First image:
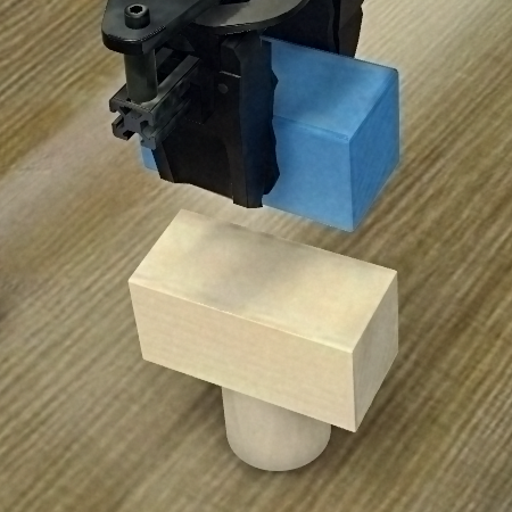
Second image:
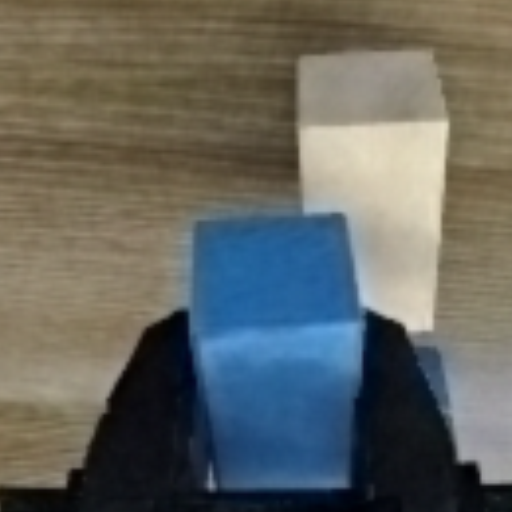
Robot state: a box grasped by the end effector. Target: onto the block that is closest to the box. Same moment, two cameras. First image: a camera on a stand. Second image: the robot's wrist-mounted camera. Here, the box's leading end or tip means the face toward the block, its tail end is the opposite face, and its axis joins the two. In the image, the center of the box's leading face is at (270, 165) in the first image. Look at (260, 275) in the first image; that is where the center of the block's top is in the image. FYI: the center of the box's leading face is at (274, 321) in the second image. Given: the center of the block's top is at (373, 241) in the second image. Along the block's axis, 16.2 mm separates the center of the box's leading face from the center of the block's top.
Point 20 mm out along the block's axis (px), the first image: (256, 214)
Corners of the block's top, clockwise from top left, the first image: (180, 206), (401, 270), (351, 352), (122, 279)
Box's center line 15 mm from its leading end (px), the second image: (274, 376)
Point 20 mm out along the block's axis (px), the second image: (379, 306)
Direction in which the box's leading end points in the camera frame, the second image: [-0.05, -0.71, 0.70]
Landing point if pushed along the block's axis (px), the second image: (276, 269)
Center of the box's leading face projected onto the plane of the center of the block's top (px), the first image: (273, 214)
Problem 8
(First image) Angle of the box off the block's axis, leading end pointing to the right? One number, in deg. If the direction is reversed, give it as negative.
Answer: 1
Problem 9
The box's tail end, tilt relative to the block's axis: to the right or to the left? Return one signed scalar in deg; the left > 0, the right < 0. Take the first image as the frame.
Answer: 1
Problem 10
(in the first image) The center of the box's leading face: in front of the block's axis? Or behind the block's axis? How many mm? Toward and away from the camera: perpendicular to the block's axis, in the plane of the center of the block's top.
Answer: 22.5 mm behind
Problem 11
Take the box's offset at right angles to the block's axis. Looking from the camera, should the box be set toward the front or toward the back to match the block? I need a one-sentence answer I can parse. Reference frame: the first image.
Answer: It should be set toward the front.
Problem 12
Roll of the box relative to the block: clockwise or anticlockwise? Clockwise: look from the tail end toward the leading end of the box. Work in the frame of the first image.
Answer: Clockwise
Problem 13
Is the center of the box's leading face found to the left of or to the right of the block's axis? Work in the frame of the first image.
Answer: Right
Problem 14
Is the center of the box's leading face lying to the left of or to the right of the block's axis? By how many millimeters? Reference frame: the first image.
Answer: 4.2 mm right
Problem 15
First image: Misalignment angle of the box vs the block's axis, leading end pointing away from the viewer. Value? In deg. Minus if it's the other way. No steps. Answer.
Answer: 1
